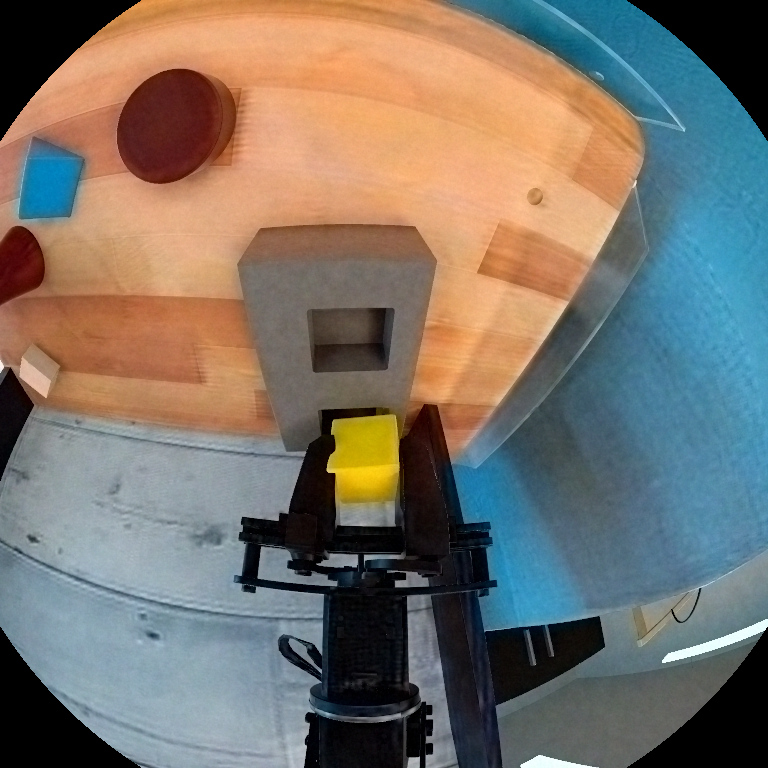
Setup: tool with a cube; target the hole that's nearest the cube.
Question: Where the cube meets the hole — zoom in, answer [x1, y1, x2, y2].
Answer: [320, 370, 480, 530]
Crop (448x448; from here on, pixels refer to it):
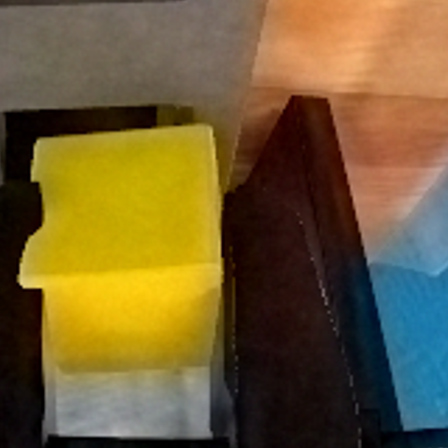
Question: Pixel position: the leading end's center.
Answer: (134, 185)
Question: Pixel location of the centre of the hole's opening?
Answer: (85, 160)
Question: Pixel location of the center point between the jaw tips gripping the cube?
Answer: (134, 215)
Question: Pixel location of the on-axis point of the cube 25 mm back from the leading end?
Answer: (132, 311)
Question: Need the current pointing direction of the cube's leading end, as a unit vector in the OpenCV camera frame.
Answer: [-0.02, -0.64, 0.77]
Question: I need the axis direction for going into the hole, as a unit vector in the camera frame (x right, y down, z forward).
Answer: [-0.12, -0.73, 0.67]
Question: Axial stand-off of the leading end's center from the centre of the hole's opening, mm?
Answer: 5 mm
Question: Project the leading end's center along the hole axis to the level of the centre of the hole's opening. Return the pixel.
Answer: (131, 159)
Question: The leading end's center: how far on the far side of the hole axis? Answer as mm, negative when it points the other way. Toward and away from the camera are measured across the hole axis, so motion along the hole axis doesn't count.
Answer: 1
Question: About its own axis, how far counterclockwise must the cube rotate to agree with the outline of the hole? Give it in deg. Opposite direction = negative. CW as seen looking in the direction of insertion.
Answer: -10
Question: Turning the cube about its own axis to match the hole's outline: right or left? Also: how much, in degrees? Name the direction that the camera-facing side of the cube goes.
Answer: Right, 10°
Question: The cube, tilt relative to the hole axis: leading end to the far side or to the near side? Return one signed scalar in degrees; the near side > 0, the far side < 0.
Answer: -7
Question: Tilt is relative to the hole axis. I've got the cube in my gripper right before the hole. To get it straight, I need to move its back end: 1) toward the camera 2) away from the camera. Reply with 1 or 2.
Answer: 2
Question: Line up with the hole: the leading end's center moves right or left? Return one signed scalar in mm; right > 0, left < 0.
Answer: -8
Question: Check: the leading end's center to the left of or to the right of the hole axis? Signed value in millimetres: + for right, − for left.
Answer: 8
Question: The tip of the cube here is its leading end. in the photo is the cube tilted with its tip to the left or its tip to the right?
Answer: right
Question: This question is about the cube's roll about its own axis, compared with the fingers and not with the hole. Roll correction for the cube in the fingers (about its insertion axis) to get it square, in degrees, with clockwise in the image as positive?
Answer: 9°
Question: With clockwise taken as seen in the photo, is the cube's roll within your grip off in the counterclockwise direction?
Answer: Yes
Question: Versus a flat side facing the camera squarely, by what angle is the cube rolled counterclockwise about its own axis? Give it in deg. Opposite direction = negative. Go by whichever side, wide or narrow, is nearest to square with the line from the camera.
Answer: 9
